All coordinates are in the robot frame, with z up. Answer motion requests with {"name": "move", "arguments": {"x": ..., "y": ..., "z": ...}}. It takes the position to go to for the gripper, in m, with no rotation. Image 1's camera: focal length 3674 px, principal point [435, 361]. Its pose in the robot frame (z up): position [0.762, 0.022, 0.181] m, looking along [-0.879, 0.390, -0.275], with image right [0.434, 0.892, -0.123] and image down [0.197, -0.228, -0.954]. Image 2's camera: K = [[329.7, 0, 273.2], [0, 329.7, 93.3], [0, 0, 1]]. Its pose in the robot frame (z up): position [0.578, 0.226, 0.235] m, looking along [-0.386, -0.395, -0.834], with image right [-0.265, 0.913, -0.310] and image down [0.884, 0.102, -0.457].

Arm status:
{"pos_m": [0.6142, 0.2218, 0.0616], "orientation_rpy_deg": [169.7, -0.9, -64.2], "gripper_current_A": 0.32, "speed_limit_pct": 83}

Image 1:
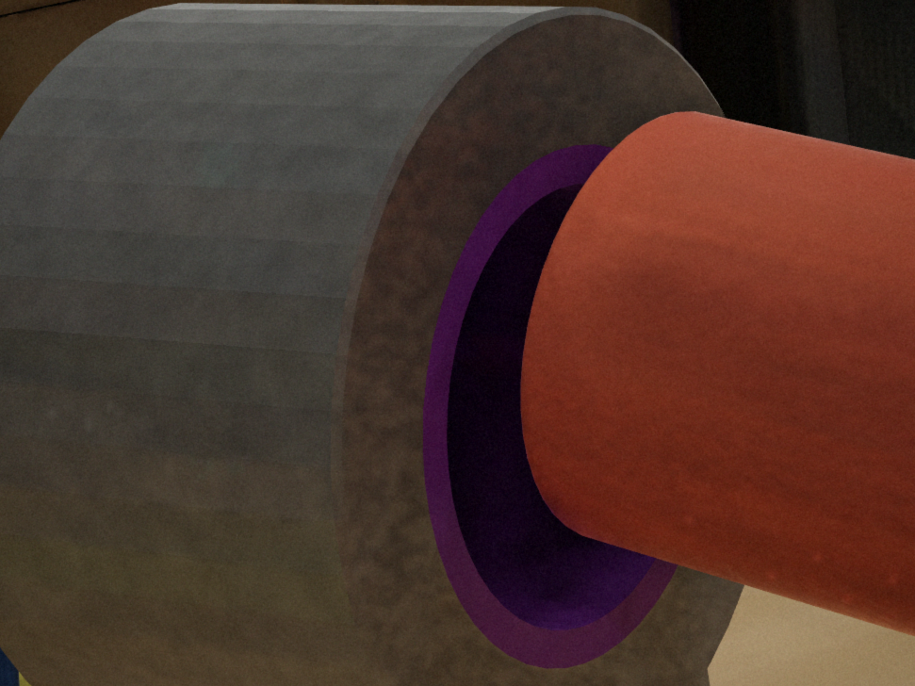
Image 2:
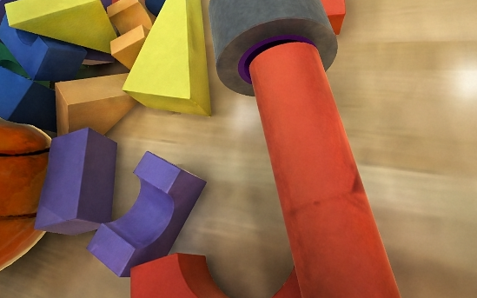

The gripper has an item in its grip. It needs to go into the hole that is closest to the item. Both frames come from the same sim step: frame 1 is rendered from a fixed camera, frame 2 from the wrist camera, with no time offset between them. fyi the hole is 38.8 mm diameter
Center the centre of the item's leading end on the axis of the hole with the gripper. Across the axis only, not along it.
{"name": "move", "arguments": {"x": 0.6161, "y": 0.2184, "z": 0.0552}}
